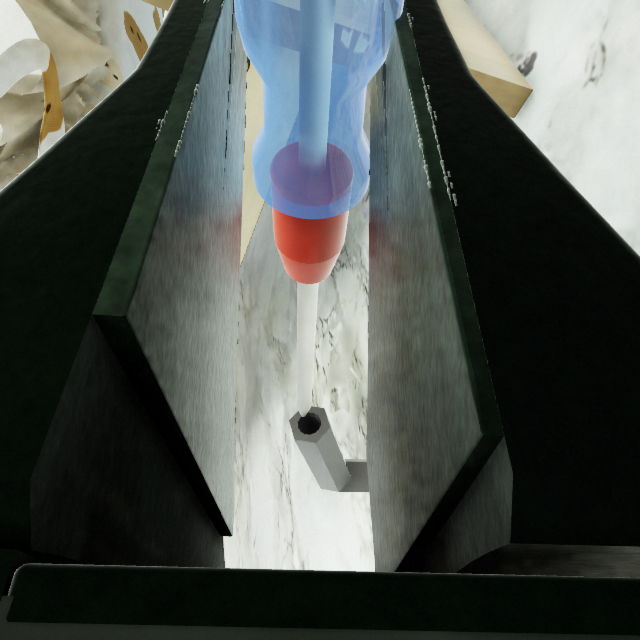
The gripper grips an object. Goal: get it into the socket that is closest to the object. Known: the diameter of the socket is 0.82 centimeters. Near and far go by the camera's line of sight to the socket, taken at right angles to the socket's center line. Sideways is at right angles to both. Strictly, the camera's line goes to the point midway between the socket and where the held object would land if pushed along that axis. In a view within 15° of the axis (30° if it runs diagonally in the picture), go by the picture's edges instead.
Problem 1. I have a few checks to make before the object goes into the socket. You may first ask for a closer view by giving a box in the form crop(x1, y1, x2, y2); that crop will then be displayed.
crop(240, 370, 350, 480)
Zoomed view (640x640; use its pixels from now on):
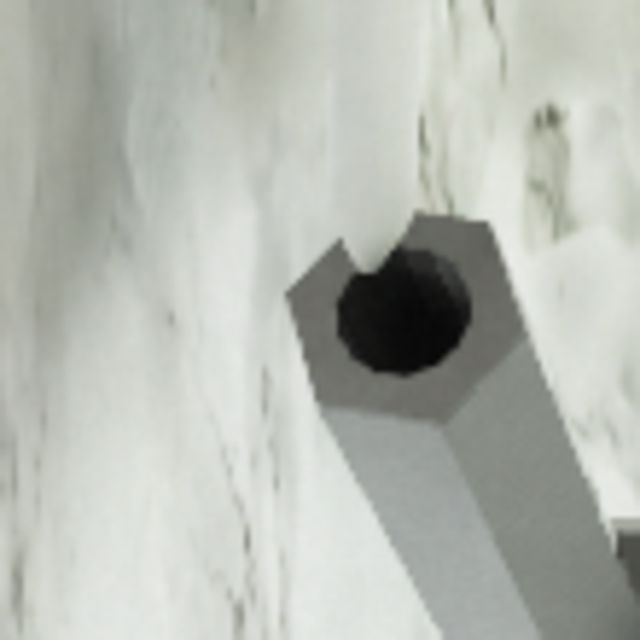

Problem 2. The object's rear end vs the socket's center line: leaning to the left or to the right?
right

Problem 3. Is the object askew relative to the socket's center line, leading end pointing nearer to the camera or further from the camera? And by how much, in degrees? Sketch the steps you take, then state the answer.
Leading end at [368, 262]
30 mm back along its center line: [376, 29]
If it were straight, that would be at [245, 2]
The difference has a component of 72.0 px nearer to the camera
At about 17.07 px/mm, that's 72.0 / 17.07 = 4.2 mm
Its rear end leans asin(4.2 / 30) = 8° that way, so its leading end points further from the camera
Answer: 8° further

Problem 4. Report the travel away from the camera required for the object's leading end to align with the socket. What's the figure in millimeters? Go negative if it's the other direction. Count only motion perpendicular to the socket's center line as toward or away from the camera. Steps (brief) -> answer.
Leading end at [368, 262], socket at [403, 311]
Gap along the axis ≈ 7.3 mm
Pushed straight in, it lands at [394, 316]
Its miss has a component of 0.5 px nearer to the camera
Scale that way ≈ 15.33 px/mm
Offset = 0.5 / 15.33 = 0.0 mm
Answer: 0.0

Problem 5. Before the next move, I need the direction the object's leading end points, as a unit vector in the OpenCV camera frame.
[-0.04, 0.52, 0.85]

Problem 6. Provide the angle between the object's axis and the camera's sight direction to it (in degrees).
22

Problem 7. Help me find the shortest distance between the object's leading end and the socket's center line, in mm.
0.6
